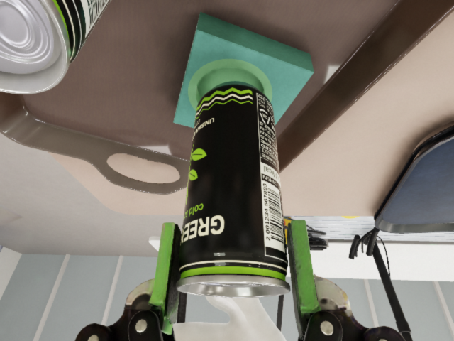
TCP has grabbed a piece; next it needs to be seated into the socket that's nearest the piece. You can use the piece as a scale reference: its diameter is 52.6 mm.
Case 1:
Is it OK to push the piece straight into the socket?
Not yet. Move the piece 3.8 mm to the left and 13.3 mm away from the viewer. Then slide it straight in.
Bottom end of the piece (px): (234, 105)
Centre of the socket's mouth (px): (229, 96)
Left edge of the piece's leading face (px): (203, 104)
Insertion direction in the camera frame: [0.05, -0.83, 0.55]
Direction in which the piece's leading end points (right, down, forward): [0.02, -0.85, 0.52]
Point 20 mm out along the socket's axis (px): (228, 114)
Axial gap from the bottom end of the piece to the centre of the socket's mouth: 24.0 mm
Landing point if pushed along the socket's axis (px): (235, 83)
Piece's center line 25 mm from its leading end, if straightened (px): (233, 132)
